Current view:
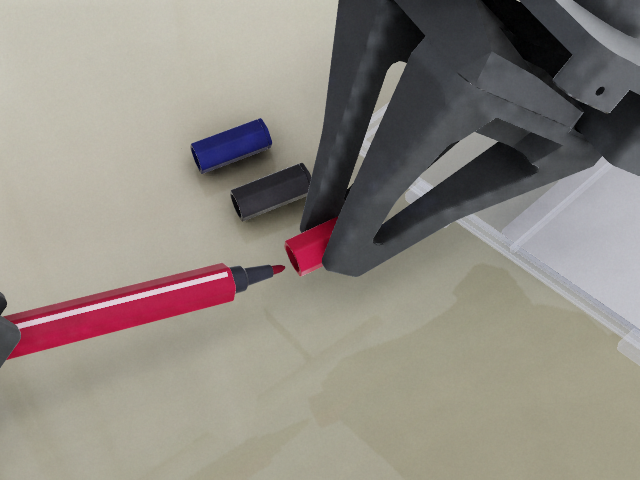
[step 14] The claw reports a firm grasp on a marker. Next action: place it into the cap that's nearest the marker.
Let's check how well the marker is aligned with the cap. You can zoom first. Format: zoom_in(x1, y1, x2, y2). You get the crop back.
zoom_in(190, 230, 330, 370)
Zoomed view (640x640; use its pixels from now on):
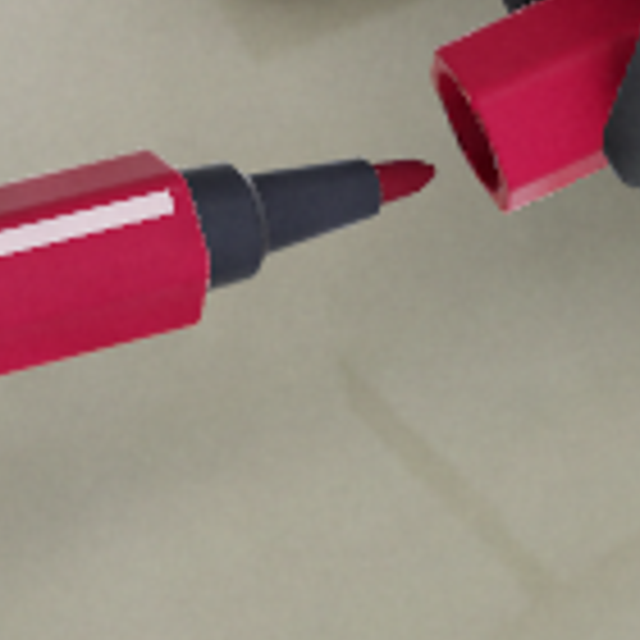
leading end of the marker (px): (436,169)
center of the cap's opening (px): (469,132)
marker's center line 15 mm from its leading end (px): (213,226)
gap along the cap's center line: 3.0 mm
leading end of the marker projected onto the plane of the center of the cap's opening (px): (479,149)
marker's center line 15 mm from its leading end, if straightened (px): (216,271)
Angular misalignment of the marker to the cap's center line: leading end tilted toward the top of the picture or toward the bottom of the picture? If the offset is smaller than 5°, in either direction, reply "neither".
down
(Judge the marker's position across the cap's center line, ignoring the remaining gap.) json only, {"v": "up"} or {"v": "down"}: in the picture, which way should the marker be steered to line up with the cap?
{"v": "up"}
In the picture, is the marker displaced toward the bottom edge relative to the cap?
Yes
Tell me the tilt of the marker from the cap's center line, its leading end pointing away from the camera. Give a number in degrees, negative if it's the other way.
12.4
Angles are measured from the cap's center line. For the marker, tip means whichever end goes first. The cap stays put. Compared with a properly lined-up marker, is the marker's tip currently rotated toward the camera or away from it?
The tip is rotated 12.4° away from the camera.
